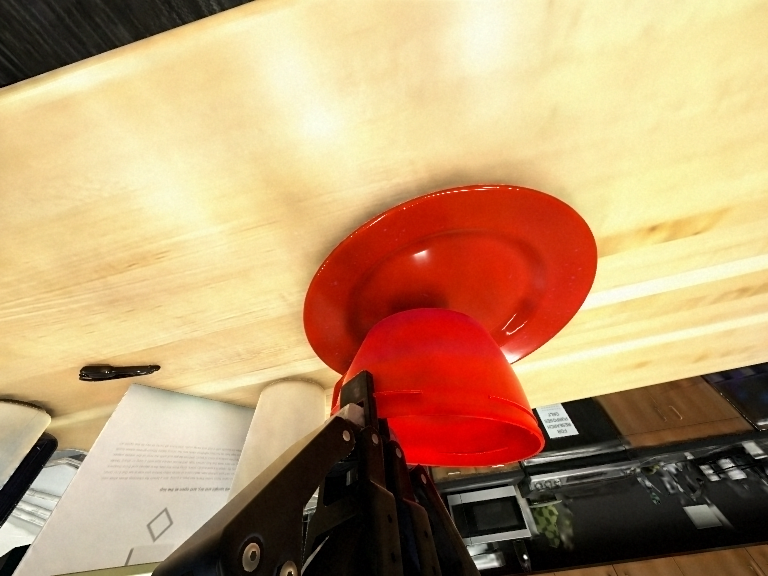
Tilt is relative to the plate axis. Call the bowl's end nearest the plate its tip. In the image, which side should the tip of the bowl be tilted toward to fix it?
Left

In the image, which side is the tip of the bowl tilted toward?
Right

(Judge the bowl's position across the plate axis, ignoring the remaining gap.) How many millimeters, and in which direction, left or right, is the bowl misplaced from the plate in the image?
25 mm, left
